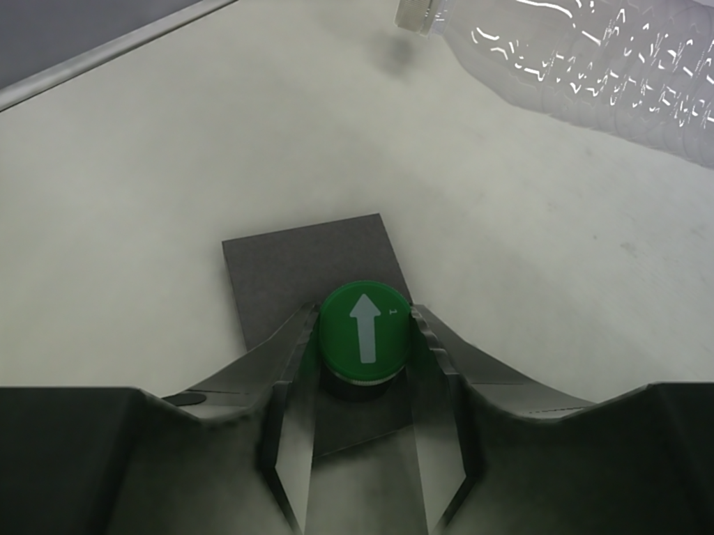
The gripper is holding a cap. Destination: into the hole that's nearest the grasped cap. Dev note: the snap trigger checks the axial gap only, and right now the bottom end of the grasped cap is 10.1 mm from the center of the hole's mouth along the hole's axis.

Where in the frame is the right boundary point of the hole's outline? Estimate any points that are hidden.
[402, 355]
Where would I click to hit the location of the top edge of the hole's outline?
[355, 307]
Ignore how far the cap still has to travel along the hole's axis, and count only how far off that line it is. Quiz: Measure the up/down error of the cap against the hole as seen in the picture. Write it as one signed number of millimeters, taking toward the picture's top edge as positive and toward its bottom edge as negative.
+2.8 mm
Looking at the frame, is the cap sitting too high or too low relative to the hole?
Too high
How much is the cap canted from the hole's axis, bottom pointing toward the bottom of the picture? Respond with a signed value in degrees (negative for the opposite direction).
-7
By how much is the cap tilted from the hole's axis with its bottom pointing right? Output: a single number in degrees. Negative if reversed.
+11
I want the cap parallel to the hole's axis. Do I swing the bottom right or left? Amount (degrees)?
Left, 11°
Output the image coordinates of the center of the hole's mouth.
[355, 353]
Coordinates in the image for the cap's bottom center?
[365, 336]
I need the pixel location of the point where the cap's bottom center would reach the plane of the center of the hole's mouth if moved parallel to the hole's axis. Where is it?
[358, 345]
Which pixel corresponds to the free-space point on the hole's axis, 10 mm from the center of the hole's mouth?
[361, 344]
